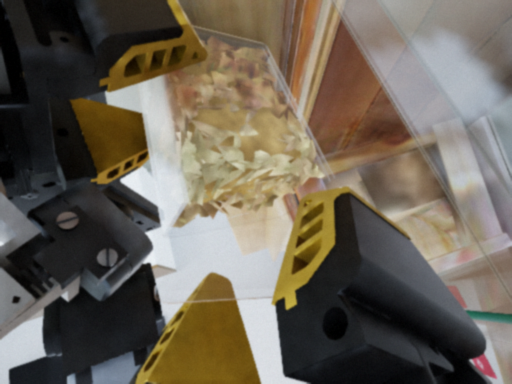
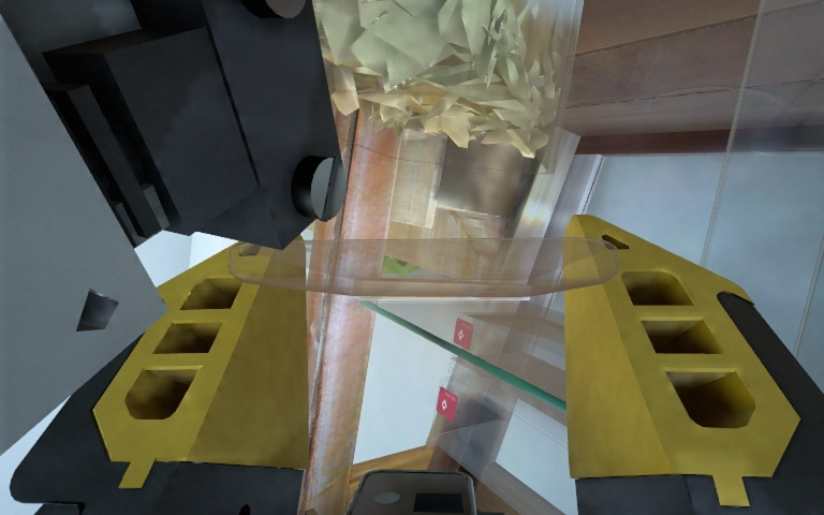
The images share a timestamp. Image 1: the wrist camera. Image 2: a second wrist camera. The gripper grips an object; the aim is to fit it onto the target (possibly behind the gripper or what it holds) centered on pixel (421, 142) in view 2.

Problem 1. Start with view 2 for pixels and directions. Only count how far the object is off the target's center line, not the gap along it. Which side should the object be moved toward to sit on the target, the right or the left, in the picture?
left
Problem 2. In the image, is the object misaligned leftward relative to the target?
No
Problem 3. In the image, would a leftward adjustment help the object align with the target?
Yes
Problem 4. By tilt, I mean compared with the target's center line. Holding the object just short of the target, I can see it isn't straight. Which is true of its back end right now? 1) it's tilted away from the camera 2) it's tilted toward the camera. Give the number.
2
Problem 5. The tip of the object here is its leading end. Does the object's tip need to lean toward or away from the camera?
It needs to lean toward the camera.
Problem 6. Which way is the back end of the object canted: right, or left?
It's canted right.
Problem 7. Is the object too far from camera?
No
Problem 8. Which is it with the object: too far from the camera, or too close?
Too close to the camera, 12 mm.
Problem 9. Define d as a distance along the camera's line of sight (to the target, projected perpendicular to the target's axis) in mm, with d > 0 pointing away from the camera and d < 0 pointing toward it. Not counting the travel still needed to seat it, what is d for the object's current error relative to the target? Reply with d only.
-12
